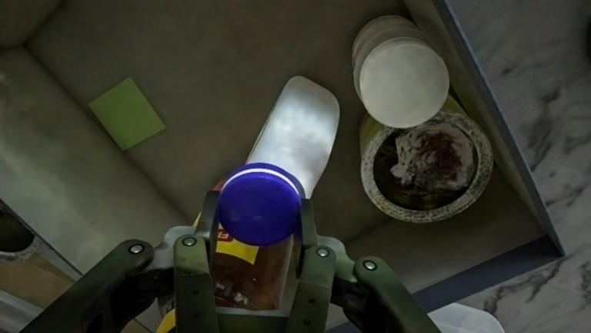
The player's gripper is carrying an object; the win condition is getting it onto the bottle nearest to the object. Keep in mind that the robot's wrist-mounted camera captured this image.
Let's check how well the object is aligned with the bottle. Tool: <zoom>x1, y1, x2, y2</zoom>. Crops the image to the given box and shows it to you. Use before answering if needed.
<zoom>220, 130, 370, 280</zoom>
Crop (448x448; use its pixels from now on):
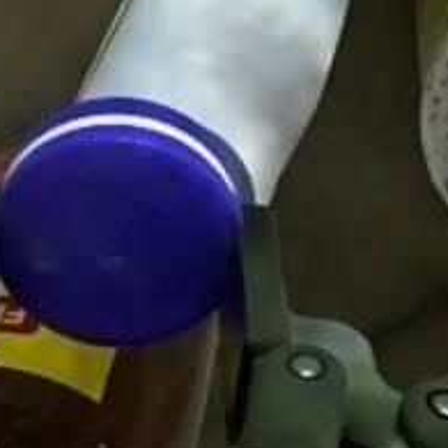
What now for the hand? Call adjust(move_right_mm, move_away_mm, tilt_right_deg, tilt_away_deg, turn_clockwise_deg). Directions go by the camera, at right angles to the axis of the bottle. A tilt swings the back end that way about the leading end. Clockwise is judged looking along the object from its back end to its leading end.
adjust(6.2, -0.2, -7, 1, 0)
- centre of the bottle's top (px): (161, 199)
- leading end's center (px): (122, 201)
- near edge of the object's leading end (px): (155, 100)
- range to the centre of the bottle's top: 21.0 cm
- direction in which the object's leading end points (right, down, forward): [-0.01, -0.46, 0.89]
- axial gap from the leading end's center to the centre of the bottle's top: 4.3 mm
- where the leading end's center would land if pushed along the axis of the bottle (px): (127, 188)
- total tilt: 7°
